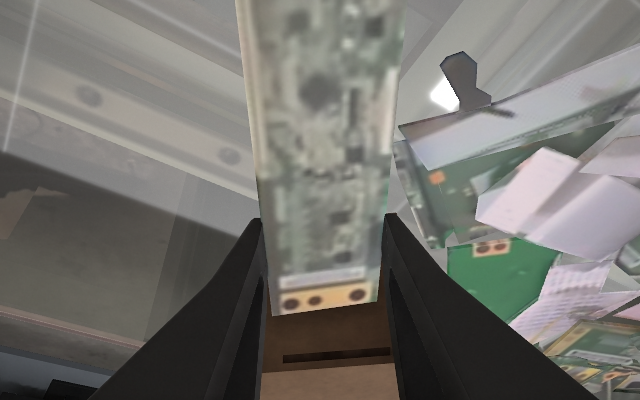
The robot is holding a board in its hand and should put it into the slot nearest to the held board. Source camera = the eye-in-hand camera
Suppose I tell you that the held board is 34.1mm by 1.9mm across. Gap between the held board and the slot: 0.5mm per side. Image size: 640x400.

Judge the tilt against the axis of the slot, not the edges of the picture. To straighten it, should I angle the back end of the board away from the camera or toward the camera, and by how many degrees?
Toward the camera, 3 degrees
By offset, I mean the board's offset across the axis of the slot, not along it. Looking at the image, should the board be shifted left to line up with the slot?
No
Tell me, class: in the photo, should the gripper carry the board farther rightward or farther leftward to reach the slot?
It should carry it farther rightward.
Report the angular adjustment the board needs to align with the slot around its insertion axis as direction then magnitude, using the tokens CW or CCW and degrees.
CW 8
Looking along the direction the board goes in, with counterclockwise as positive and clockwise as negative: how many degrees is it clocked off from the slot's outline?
8°
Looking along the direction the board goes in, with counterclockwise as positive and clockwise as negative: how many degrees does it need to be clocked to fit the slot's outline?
-8°
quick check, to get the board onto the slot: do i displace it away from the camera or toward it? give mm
toward the camera, 10.7 mm
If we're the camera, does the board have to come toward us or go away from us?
toward us
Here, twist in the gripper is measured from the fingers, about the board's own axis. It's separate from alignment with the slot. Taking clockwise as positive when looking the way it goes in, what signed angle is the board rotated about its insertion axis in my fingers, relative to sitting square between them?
-8°
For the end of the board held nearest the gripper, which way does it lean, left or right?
right
